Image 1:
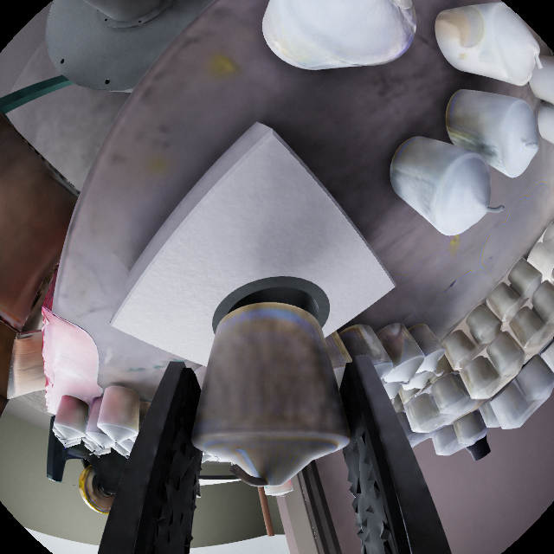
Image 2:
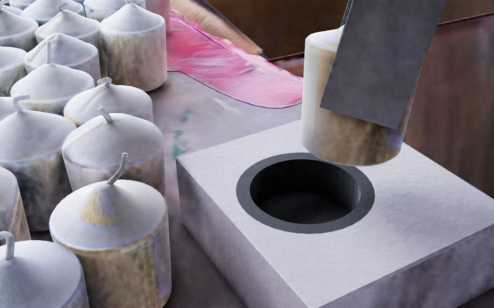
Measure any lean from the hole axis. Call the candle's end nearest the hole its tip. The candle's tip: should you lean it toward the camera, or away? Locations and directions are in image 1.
toward
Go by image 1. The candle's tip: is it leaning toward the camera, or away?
away
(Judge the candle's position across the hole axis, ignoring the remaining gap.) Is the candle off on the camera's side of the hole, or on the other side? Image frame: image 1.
the camera's side
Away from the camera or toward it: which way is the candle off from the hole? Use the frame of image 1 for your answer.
toward
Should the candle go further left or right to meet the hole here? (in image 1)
right
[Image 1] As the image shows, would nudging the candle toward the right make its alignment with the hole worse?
No
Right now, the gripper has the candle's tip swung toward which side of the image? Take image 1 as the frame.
Right
